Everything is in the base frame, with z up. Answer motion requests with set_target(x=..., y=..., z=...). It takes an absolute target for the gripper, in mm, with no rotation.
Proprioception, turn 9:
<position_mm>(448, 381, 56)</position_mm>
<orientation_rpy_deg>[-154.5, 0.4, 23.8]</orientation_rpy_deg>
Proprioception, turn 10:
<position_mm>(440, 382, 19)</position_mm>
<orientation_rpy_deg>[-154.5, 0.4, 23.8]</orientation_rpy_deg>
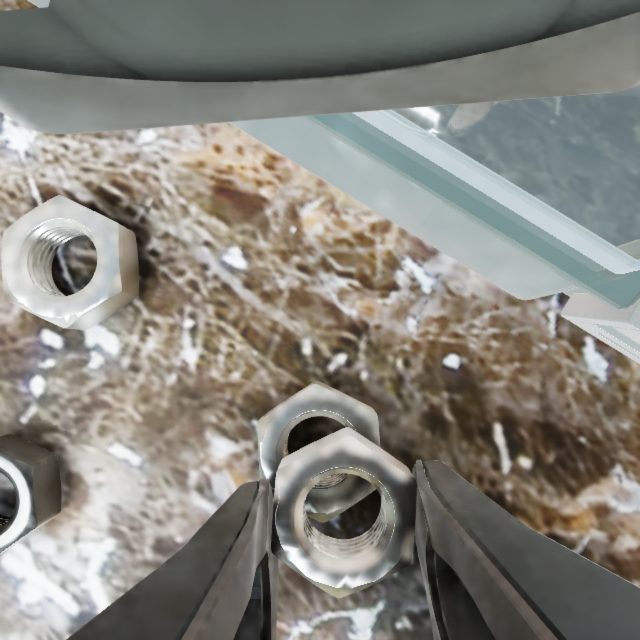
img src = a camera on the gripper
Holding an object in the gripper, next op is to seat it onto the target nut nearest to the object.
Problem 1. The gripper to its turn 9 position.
set_target(x=448, y=381, z=56)
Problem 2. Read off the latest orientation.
[-154.5, 0.4, 23.8]
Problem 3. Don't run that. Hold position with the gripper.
set_target(x=440, y=382, z=19)
